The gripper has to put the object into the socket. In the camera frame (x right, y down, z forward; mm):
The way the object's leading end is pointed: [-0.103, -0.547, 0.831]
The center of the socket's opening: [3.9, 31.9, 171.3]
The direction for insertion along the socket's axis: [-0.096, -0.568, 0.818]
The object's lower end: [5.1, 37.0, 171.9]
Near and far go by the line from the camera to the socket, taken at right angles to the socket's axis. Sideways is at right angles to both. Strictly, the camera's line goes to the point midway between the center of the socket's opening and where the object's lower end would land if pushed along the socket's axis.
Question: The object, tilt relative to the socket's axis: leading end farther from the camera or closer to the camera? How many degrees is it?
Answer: 1° farther
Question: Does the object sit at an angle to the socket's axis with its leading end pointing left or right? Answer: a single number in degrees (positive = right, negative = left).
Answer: -1
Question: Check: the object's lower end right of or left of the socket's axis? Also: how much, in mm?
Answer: 0 mm
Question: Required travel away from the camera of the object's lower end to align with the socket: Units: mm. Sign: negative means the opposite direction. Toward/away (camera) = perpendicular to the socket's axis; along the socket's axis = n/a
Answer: -5
